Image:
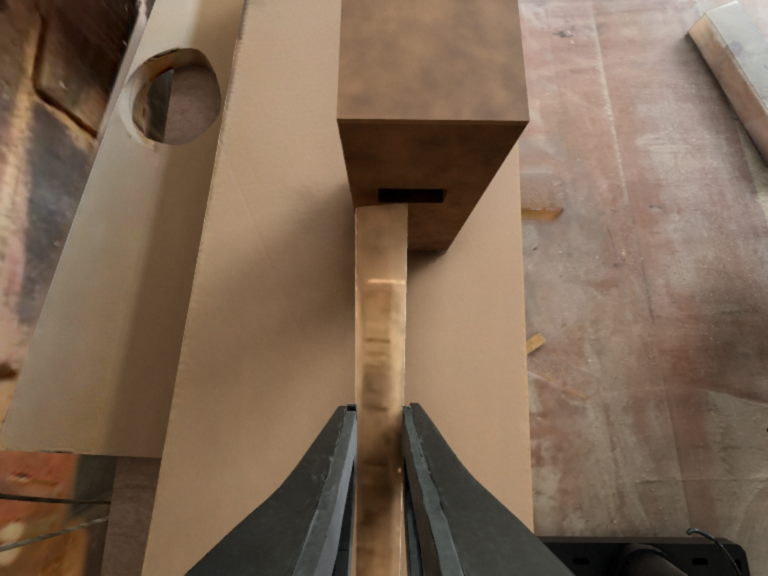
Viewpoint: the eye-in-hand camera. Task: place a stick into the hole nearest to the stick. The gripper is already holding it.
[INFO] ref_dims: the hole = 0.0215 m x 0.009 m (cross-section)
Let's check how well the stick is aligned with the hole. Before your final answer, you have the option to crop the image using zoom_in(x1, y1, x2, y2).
zoom_in(240, 130, 490, 380)
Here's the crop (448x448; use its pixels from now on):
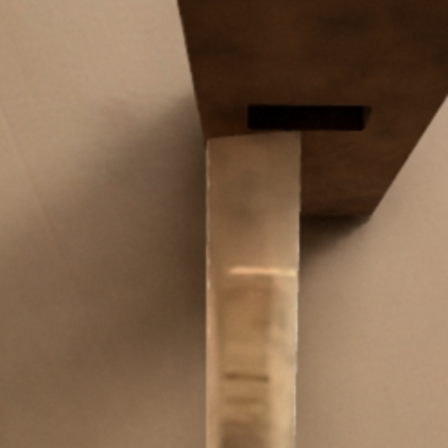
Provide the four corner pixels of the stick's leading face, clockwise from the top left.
[209, 129], [301, 129], [300, 137], [211, 137]
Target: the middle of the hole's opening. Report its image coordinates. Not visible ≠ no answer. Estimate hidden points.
[307, 118]
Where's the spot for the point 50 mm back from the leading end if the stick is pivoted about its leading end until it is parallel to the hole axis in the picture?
[253, 424]
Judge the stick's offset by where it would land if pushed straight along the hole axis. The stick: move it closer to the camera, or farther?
Closer
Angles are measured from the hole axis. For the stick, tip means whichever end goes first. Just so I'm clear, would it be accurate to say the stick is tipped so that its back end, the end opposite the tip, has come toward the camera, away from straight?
No
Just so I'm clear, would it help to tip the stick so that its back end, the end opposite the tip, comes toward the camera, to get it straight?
Yes
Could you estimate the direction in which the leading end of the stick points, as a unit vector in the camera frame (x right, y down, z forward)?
[-0.01, -1.00, 0.10]
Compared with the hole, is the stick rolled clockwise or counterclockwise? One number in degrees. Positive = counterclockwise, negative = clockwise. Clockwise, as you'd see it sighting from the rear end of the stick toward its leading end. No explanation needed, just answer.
-0.1
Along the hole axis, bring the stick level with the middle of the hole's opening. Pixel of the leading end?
[255, 122]
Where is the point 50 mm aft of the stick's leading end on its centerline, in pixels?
[257, 421]
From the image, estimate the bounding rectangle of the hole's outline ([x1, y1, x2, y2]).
[245, 104, 374, 130]
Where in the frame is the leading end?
[255, 133]
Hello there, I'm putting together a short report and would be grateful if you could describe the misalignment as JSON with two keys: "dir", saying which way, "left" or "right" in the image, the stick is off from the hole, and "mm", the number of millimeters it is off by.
{"dir": "left", "mm": 9}
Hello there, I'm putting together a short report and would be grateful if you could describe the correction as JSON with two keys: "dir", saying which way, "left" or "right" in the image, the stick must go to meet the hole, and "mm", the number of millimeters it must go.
{"dir": "right", "mm": 9}
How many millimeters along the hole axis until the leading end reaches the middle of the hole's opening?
2 mm
